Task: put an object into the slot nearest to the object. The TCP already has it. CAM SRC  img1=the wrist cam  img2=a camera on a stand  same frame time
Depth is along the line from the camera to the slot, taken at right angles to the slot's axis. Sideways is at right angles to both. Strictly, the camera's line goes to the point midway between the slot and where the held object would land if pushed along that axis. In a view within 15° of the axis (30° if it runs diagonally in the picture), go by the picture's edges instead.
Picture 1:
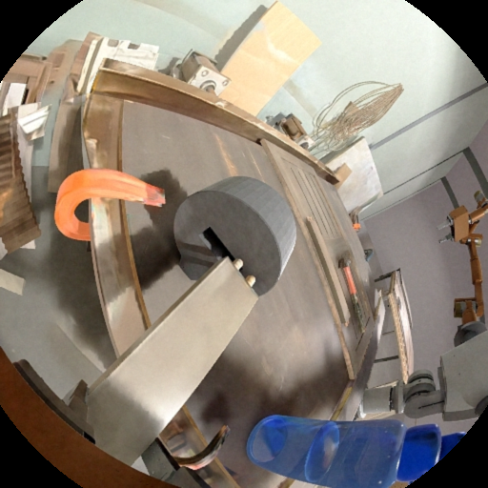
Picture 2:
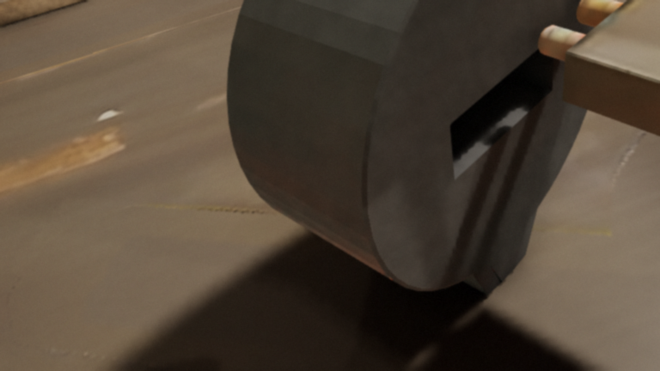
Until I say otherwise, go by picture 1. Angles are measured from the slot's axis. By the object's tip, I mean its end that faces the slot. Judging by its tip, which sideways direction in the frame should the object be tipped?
Left
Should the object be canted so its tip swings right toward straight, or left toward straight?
Left
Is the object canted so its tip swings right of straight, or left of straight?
Right
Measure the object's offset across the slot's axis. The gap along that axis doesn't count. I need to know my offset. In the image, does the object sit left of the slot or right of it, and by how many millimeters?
Right of it, 29 mm
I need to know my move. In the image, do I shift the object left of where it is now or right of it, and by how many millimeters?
Left of it, 29 mm
